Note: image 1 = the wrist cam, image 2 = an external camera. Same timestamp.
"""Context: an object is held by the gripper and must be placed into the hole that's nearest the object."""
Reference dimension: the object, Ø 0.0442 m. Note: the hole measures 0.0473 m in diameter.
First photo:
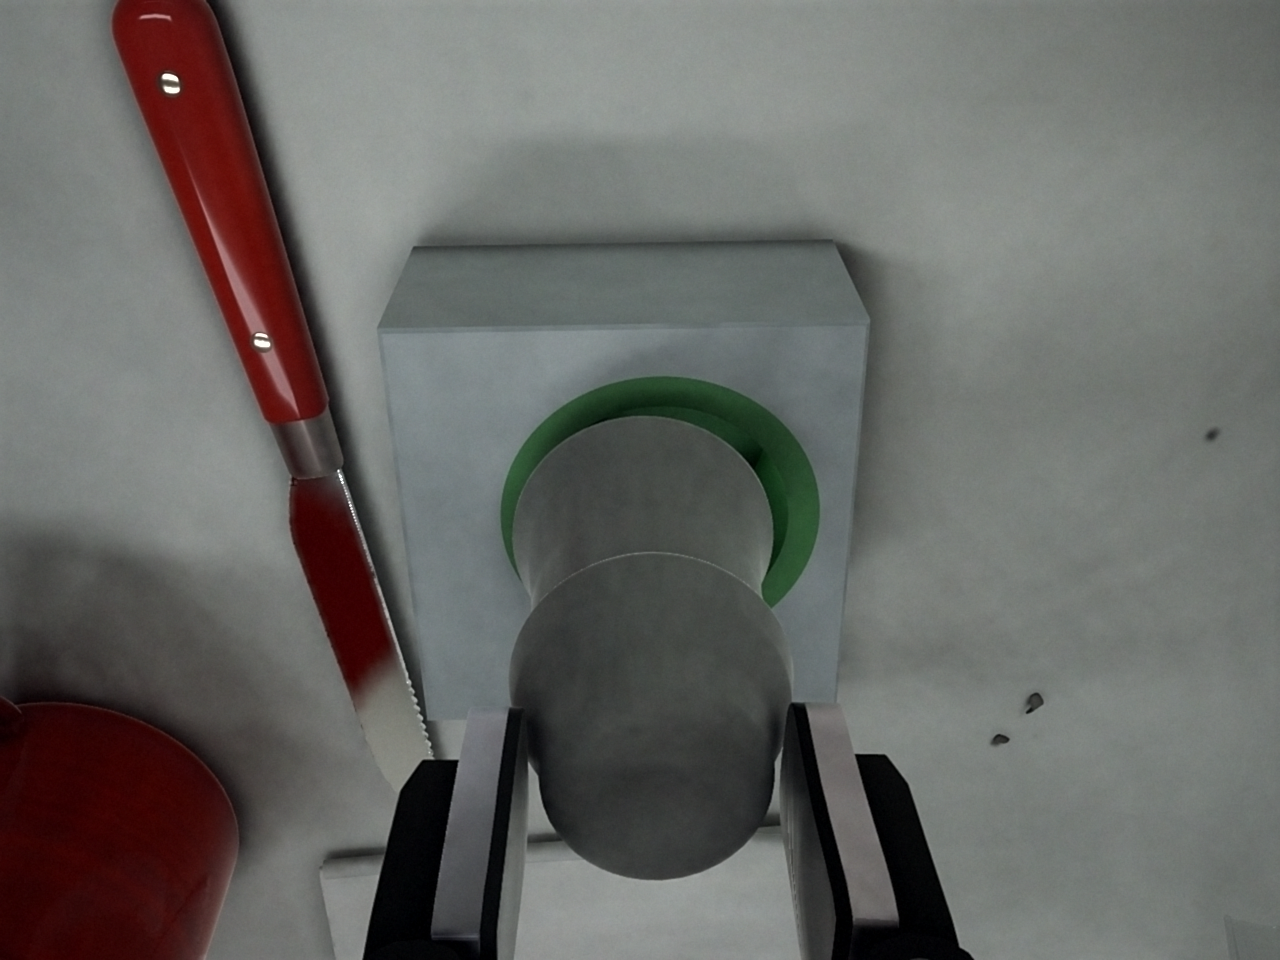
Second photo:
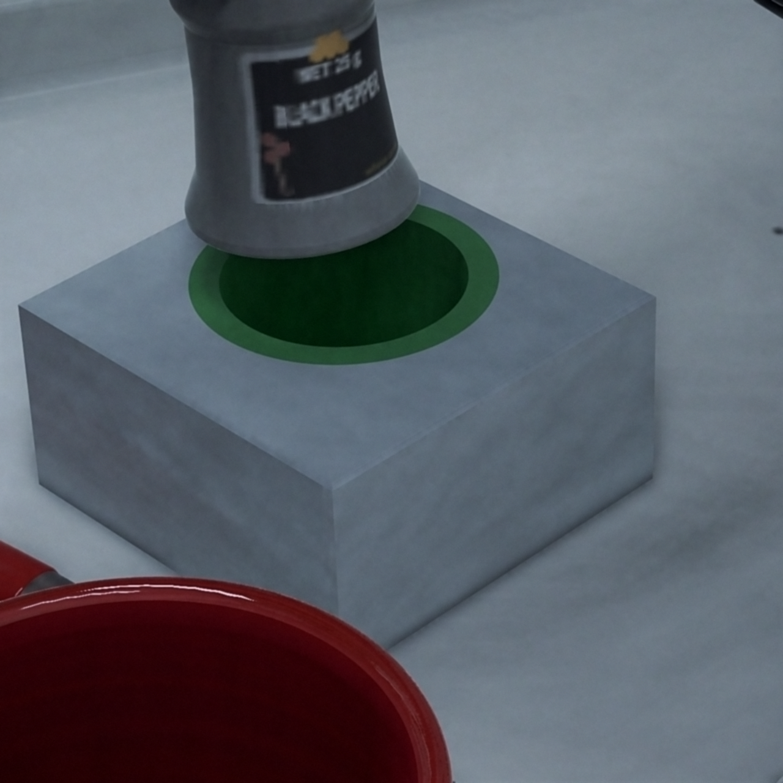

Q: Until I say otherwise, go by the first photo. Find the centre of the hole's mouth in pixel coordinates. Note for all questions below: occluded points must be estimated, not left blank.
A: x=660, y=521
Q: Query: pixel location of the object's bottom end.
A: x=642, y=534
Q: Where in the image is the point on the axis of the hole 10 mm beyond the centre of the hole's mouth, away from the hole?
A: x=662, y=551
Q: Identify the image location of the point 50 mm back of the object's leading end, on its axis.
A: x=652, y=700
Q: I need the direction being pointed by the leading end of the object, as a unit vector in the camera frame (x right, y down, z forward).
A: [-0.02, -0.40, 0.91]
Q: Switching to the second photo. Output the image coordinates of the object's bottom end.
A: x=303, y=205
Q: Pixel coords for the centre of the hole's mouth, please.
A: x=343, y=277
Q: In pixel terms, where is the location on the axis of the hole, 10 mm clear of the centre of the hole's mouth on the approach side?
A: x=341, y=232
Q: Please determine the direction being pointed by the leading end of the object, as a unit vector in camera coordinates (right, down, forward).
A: [0.10, 0.86, 0.50]
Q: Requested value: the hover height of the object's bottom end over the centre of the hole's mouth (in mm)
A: 14.8 mm
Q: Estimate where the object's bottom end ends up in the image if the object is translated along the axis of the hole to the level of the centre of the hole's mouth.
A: x=306, y=271
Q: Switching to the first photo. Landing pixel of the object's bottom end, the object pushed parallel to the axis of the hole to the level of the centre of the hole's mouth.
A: x=641, y=491
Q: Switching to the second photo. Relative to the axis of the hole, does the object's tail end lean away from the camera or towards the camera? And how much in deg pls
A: Away, 5 degrees
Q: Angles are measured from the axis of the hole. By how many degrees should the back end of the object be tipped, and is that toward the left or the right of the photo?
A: 4°, toward the right.
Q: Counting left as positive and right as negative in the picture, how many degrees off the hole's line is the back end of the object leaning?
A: 4°
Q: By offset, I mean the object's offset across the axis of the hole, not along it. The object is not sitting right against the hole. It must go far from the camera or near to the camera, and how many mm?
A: Near to the camera, by 2.6 mm.
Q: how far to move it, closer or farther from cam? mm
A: closer, 2.6 mm
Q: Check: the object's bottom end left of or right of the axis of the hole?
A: Left
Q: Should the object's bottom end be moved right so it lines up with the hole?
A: Yes
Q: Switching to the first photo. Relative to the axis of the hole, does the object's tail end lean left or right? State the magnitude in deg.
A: Right, 1 degree
